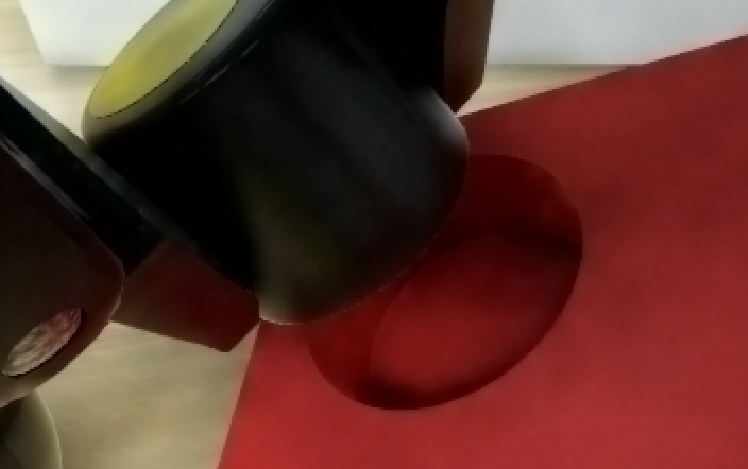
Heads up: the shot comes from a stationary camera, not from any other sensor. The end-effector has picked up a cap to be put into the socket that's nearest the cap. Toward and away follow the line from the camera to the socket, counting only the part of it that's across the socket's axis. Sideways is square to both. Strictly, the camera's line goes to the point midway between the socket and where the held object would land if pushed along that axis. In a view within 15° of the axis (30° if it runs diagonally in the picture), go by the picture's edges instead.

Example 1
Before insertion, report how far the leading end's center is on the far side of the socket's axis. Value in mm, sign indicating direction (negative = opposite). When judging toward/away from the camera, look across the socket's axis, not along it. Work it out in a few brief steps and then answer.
Leading end at [348, 209], socket at [432, 270]
Gap along the axis ≈ 8.2 mm
Pushed straight in, it lands at [382, 250]
Its miss has a component of 47.3 px away from the camera
Scale that way ≈ 5.76 px/mm
Offset = 47.3 / 5.76 = 8.2 mm
=> 8.2
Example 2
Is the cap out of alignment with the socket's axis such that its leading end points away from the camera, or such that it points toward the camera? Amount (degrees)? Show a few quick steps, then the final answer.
Leading end at [348, 209]
20 mm back along its center line: [230, 79]
If it were straight, that would be at [240, 81]
The difference has a component of 9.6 px away from the camera
At about 4.57 px/mm, that's 9.6 / 4.57 = 2.1 mm
Its tail end leans asin(2.1 / 20) = 6° that way, so its leading end points toward the camera
=> 6° toward
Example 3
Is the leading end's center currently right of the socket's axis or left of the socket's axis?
Left
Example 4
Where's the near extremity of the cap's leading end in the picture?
[399, 277]
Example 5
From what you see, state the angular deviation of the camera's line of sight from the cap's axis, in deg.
59
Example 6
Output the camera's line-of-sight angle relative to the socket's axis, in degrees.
45
